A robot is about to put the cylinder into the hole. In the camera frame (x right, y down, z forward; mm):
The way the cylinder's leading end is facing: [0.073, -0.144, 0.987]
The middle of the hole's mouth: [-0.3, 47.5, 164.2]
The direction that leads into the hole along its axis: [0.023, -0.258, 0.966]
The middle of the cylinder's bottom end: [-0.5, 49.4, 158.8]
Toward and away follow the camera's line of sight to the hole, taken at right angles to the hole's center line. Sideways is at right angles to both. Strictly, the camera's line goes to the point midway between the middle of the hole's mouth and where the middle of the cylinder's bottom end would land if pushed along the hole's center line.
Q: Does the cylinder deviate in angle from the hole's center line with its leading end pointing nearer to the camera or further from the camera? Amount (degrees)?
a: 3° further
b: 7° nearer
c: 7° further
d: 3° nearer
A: c

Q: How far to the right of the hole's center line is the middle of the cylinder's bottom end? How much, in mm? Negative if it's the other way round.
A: -0.1

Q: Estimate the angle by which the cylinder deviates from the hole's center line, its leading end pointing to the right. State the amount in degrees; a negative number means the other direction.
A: 3
